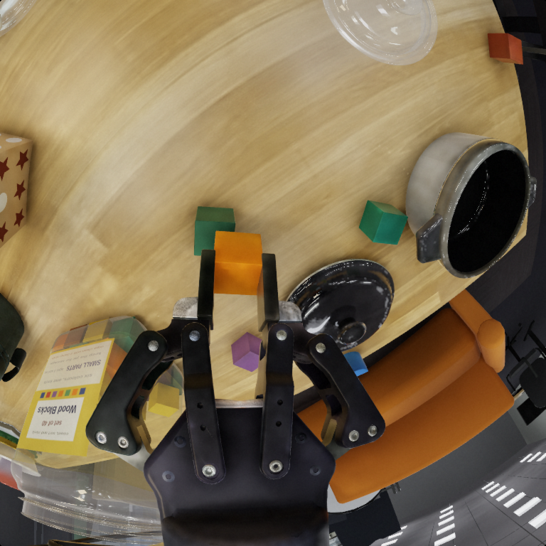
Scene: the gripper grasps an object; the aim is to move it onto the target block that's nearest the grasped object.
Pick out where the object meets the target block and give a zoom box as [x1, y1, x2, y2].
[160, 170, 310, 320]
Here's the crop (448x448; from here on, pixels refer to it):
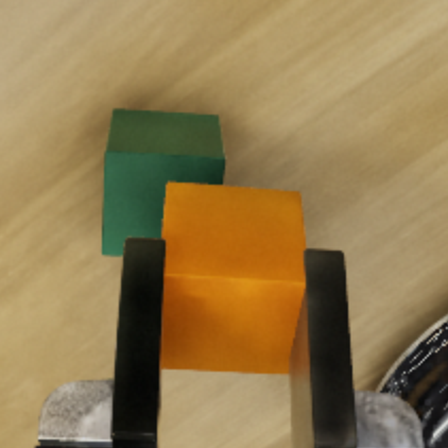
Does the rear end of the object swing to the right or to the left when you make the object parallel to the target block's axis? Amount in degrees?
4 deg right
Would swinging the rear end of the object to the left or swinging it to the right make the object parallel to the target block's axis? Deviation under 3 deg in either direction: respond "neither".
Right
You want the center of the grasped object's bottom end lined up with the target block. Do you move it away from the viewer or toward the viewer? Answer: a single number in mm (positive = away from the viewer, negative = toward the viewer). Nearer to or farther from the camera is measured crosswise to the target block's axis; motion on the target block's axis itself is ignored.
-1
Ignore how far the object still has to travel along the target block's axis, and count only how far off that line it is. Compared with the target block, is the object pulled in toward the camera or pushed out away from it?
Pushed out
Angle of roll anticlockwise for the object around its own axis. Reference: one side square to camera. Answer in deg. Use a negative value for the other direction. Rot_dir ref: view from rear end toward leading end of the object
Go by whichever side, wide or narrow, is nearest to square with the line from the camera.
-5
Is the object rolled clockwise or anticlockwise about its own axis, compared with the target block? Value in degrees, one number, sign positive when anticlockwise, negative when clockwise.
1
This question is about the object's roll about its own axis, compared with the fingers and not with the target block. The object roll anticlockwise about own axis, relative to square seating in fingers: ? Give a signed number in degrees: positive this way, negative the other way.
0
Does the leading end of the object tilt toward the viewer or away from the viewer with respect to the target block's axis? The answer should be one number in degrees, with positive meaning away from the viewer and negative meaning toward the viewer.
-12
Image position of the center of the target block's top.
(161, 208)
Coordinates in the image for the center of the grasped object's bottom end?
(228, 234)
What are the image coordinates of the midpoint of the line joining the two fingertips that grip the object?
(230, 273)
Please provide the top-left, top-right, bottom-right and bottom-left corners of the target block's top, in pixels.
(104, 151), (227, 158), (214, 262), (100, 257)
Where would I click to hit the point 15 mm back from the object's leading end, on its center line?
(228, 287)
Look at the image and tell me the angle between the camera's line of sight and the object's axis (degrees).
43
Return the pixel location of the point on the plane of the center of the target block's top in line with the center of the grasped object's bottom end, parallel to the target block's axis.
(224, 208)
